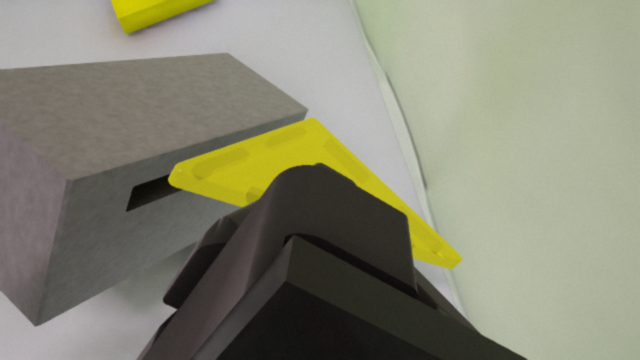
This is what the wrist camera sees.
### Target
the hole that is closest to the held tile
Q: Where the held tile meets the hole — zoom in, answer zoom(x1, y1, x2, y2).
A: zoom(10, 0, 330, 320)
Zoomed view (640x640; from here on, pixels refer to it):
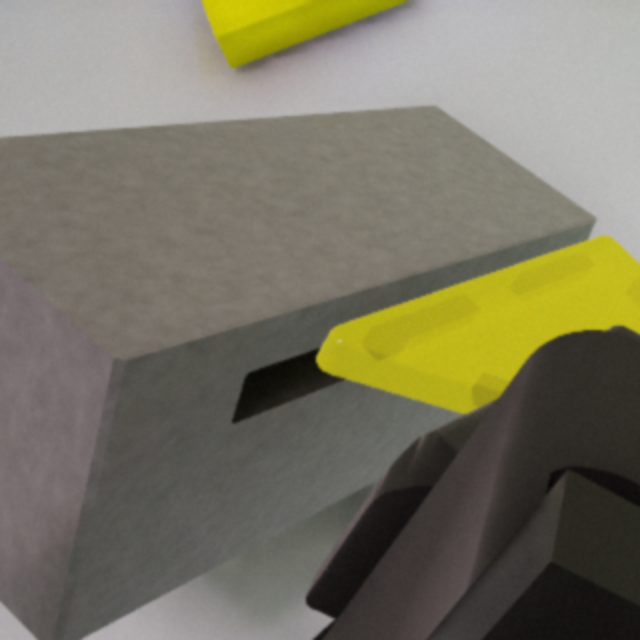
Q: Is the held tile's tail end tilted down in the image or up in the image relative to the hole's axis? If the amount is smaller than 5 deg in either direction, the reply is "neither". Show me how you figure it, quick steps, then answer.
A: Leading end at (487,283)
10 mm back along its center line: (533,328)
If it were straight, that would be at (537,320)
The difference has a component of 8.4 px down in the image
At about 6.74 px/mm, that's 8.4 / 6.74 = 1.2 mm
Its tail end leans asin(1.2 / 10) = 7° that way, so its leading end points up in the image
So: down
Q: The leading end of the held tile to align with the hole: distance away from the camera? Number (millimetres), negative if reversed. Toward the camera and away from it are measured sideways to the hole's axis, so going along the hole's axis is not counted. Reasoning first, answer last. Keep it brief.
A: Leading end at (487,283), hole at (414,334)
Gap along the axis ≈ 13.1 mm
Pushed straight in, it lands at (424,236)
Its miss has a component of 53.0 px towards the camera
Scale that way ≈ 2.82 px/mm
Offset = 53.0 / 2.82 = 18.8 mm
So: 18.8
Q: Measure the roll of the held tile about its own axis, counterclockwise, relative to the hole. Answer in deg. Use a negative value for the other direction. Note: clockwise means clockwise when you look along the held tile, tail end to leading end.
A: -1
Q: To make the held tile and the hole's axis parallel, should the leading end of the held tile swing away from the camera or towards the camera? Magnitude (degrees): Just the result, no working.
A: away, 6 deg
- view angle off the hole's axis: 65 deg
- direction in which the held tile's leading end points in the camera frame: [-0.71, -0.69, 0.16]
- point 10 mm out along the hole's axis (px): (457,367)
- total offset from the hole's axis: 23.2 mm
